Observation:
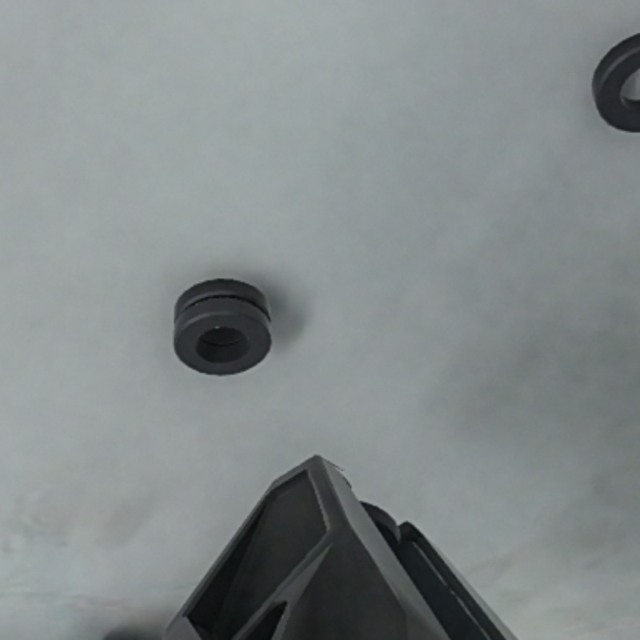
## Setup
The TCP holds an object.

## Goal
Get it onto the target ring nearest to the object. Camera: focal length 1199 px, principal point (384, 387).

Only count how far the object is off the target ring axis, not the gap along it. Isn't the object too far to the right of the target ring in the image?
Yes
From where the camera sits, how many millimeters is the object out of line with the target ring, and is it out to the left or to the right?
11 mm, to the right
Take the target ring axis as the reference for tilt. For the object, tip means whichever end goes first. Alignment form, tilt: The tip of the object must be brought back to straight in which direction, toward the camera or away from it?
The tip must be brought back 7.9° toward the camera.
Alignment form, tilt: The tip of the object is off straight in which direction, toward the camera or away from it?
The tip is off straight by 7.9° away from the camera.
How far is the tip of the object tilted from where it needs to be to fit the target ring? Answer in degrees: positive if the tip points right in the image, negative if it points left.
+11.1°
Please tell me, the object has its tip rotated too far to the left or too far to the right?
Too far to the right.
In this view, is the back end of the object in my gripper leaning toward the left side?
Yes
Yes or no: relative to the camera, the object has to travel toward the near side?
Yes
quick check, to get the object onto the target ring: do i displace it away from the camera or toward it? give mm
toward the camera, 11 mm
